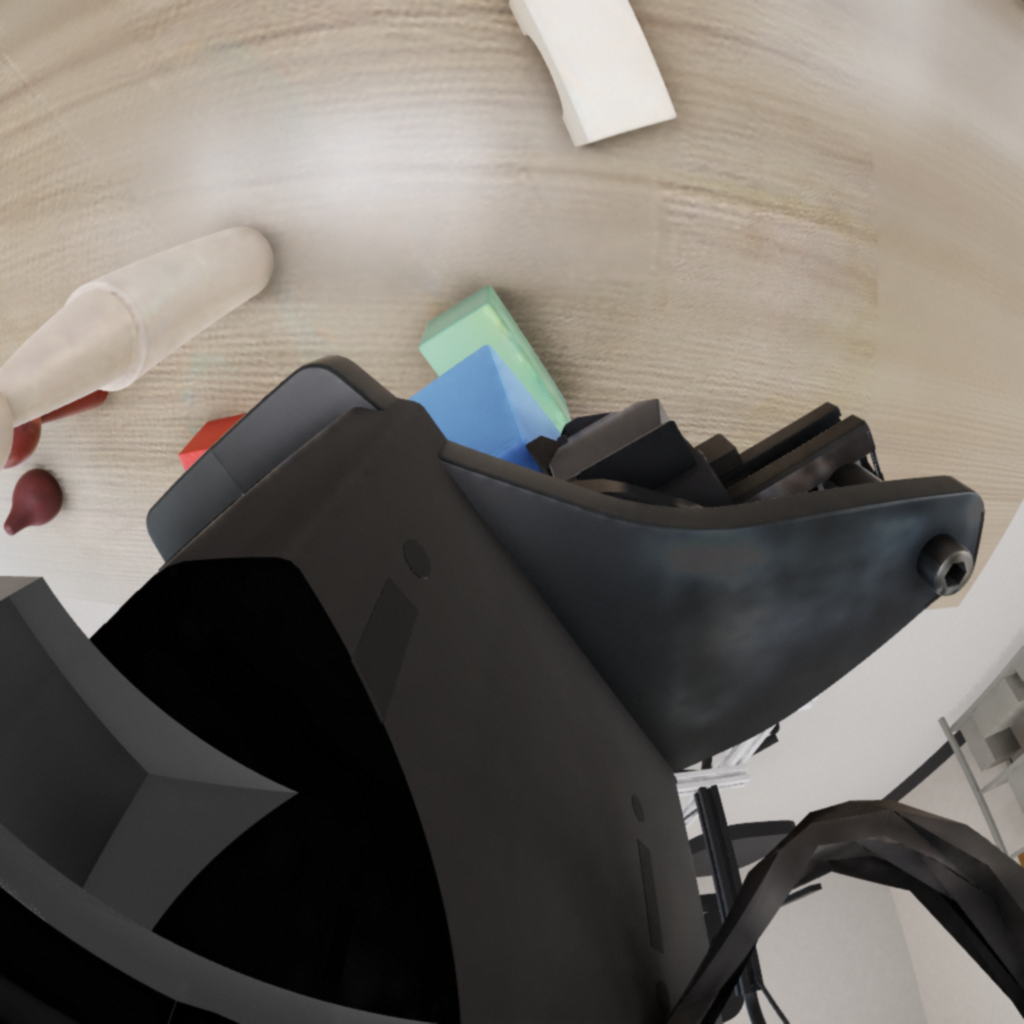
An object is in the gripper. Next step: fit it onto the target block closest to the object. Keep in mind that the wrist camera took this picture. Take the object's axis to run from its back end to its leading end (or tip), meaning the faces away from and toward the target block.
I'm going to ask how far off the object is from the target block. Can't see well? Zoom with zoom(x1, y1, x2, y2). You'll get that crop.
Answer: zoom(260, 90, 800, 630)
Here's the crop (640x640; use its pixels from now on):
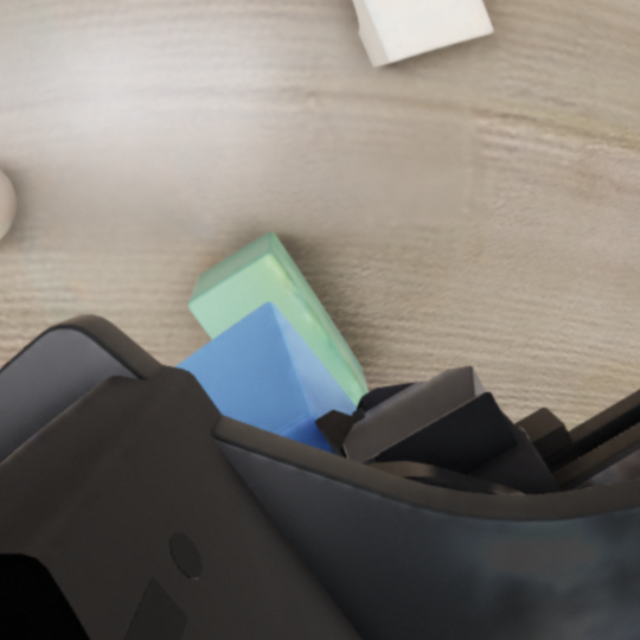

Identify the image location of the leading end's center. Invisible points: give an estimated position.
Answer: [299, 453]

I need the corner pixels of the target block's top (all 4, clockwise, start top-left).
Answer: [184, 305], [273, 249], [375, 408], [293, 452]

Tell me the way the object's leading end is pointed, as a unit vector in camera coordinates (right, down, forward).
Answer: [-0.20, -0.70, 0.69]

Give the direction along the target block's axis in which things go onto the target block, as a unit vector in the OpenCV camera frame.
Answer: [-0.04, -0.59, 0.80]

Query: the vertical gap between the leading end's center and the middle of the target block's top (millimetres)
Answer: 73 mm

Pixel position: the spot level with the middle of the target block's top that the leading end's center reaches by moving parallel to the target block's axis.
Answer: [289, 315]

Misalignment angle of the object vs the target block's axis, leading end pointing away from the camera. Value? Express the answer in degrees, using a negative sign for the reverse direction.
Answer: -9

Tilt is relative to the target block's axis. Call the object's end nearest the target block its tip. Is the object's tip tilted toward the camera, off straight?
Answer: Yes.

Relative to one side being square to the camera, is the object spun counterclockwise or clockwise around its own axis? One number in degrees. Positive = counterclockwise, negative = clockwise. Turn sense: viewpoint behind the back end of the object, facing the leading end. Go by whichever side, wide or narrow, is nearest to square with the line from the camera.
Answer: +19

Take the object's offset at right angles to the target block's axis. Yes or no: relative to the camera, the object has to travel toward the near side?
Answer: No

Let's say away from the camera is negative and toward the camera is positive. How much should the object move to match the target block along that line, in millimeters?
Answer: -13 mm

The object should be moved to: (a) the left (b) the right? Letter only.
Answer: a

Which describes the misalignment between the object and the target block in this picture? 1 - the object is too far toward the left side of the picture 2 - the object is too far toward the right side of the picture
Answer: 2

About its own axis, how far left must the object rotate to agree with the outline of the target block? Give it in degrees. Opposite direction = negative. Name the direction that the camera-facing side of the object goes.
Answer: -1

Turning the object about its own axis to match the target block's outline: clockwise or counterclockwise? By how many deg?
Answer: clockwise, 1°

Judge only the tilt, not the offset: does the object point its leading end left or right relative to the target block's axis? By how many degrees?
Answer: left, 9°

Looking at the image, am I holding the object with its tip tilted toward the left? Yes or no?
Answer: Yes
